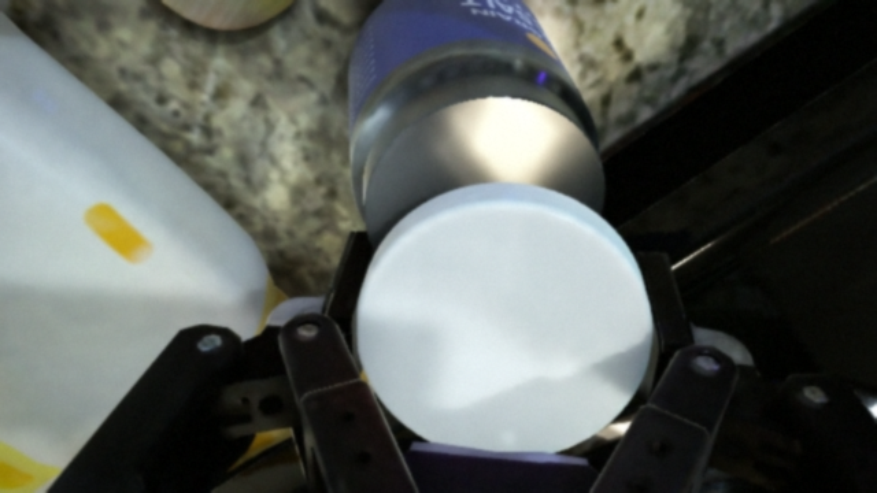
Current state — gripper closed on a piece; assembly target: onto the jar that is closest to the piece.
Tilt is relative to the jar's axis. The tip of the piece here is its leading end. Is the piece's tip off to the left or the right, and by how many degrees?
The right, 7°
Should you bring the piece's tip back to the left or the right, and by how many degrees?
The left, 7°
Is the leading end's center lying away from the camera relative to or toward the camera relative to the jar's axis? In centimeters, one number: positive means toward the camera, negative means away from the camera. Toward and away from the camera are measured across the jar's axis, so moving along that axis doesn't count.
-1.73
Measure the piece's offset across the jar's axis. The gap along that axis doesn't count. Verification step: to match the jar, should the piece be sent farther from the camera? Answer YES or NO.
NO
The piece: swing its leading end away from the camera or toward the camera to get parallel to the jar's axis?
Toward
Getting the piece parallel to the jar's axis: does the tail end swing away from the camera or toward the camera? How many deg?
Away, 15 degrees
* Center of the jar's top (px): [487, 210]
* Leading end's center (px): [502, 316]
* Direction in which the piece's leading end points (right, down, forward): [0.08, -0.41, 0.91]
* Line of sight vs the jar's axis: 35 degrees
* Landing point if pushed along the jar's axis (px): [488, 268]
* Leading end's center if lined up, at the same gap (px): [501, 256]
